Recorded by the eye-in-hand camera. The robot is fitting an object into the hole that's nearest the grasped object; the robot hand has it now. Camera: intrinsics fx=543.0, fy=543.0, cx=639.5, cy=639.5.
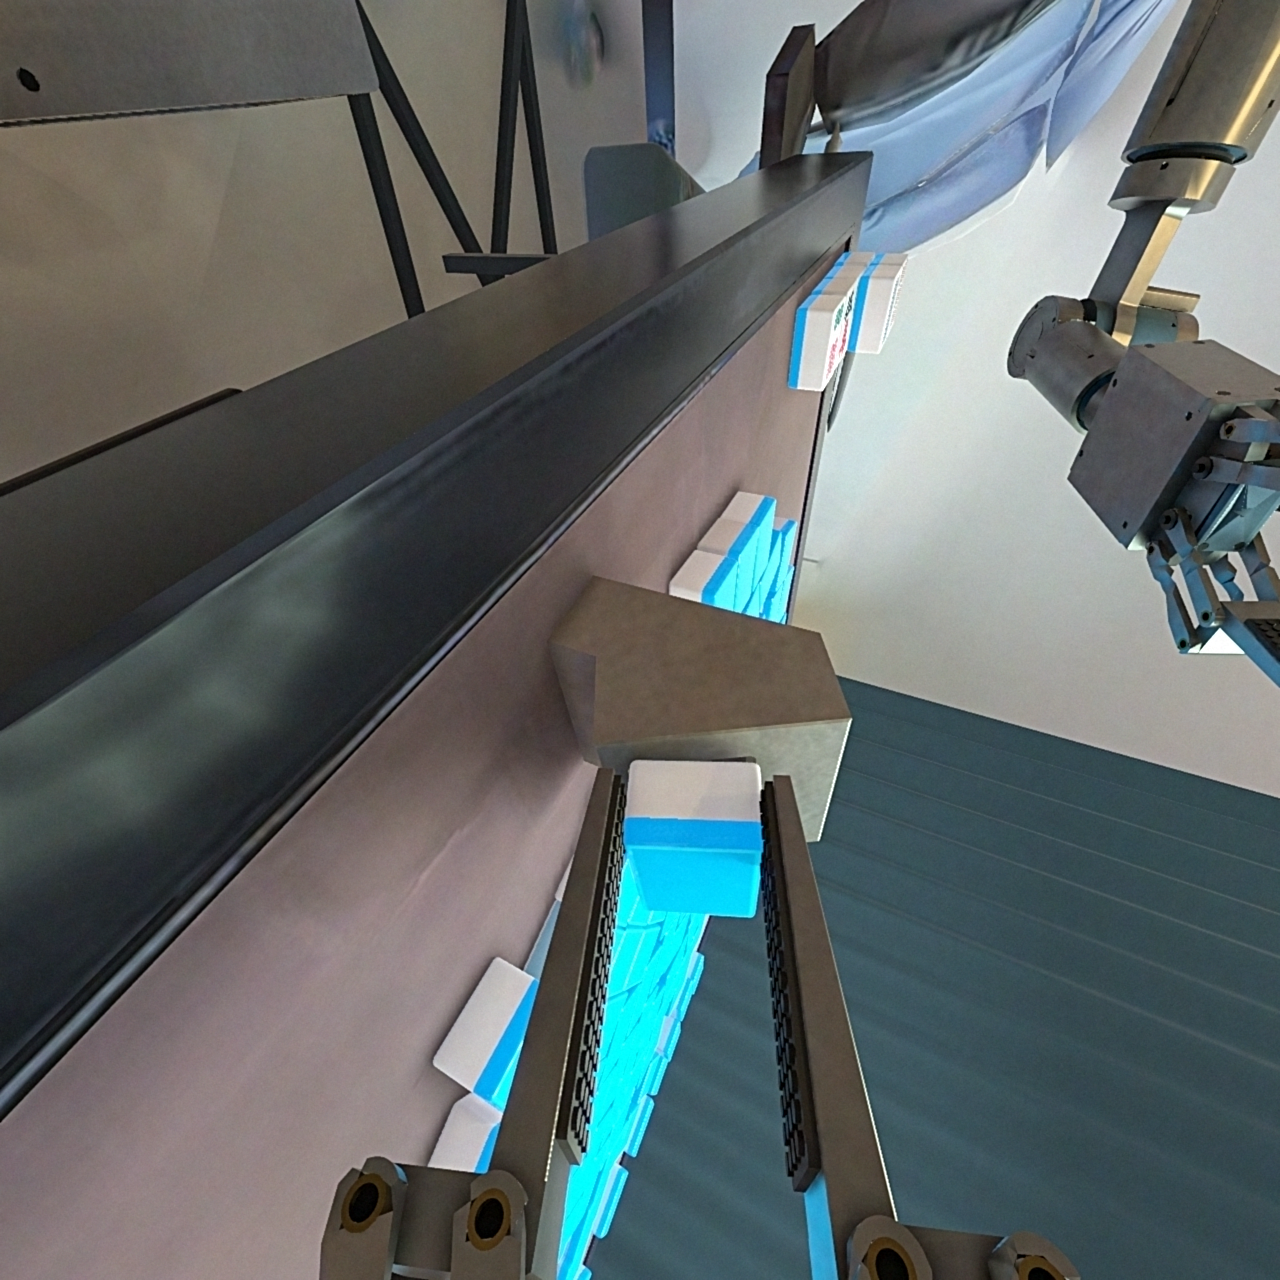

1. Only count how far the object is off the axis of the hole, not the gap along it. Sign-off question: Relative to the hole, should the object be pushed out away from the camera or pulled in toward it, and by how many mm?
Out away from the camera, 5.7 mm
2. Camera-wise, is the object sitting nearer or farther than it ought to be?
nearer
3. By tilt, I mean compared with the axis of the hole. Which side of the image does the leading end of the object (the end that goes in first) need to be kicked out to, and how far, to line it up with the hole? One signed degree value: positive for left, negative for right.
7°
